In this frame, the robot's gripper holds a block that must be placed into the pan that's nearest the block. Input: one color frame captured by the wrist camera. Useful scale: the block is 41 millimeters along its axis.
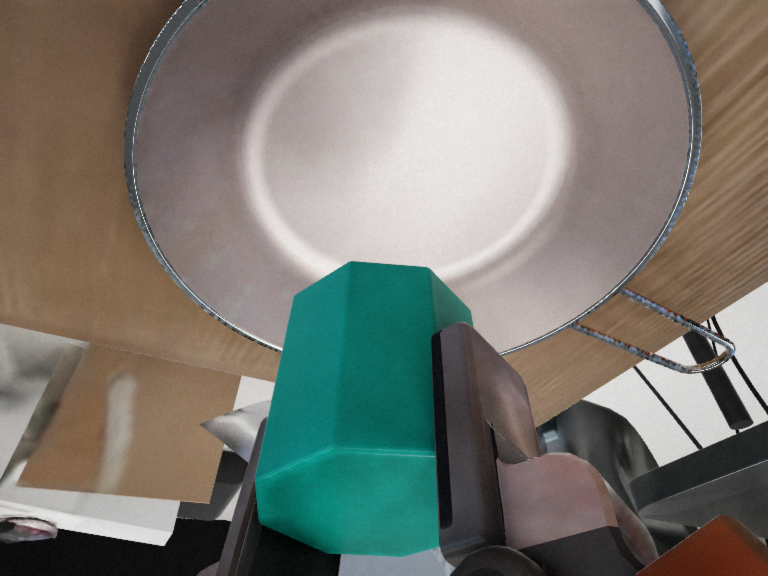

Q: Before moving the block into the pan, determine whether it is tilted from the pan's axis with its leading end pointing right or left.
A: right
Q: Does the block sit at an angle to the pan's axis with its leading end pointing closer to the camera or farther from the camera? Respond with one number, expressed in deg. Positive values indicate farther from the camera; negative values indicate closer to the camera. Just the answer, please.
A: +7
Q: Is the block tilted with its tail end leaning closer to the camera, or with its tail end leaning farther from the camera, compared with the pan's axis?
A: closer
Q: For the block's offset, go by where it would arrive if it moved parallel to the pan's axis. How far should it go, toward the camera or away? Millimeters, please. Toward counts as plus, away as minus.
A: +1.8 mm
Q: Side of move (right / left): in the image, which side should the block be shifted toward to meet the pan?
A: Right
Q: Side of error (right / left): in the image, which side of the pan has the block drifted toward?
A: Left
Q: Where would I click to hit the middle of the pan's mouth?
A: [409, 231]
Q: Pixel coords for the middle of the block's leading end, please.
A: [379, 327]
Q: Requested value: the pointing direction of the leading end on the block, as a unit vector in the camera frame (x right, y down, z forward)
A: [0.01, -0.66, 0.75]
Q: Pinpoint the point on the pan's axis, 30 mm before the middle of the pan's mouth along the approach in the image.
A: [418, 324]
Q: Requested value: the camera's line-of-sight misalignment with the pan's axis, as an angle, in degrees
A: 42
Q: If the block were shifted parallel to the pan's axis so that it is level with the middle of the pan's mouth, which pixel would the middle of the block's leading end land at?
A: [376, 238]
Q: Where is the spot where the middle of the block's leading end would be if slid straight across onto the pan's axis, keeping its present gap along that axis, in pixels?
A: [418, 320]
